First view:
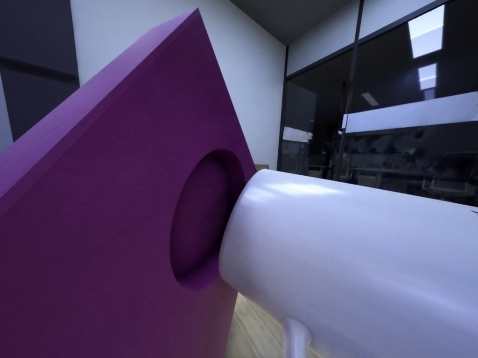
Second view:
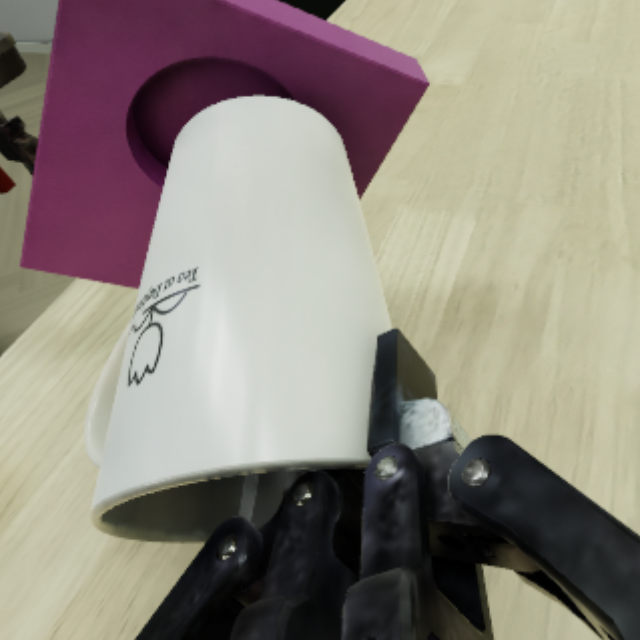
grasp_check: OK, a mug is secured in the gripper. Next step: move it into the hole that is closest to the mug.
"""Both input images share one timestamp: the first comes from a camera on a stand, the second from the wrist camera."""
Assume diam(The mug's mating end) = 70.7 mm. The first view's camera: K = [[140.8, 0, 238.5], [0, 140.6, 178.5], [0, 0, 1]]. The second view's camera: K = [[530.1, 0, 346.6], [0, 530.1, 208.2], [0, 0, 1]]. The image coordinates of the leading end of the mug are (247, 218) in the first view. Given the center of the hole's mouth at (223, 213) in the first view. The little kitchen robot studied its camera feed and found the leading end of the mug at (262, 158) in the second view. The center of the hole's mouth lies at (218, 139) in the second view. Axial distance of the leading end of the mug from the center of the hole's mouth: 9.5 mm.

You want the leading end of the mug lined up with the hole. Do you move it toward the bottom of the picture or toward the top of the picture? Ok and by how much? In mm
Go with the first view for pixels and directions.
0 mm
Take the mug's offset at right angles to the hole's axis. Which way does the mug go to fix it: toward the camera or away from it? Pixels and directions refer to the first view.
Toward the camera, 18 mm.
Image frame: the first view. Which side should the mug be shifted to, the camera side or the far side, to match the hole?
The camera side, 18 mm.
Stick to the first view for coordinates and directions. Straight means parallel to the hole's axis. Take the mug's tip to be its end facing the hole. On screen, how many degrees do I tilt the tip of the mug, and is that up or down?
11.1°, down
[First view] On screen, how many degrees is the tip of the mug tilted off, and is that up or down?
11.1°, up
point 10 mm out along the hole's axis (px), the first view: (239, 217)
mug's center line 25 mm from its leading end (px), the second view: (262, 205)
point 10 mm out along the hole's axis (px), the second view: (217, 152)
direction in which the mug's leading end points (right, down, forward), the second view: [-0.10, -0.78, 0.62]
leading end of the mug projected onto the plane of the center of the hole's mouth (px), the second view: (262, 145)
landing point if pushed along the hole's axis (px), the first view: (234, 216)
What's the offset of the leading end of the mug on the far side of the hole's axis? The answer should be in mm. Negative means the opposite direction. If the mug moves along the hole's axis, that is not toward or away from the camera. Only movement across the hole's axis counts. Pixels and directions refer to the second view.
+2
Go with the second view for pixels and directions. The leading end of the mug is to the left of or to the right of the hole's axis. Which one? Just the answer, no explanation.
right
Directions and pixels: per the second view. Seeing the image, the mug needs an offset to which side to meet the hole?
The left
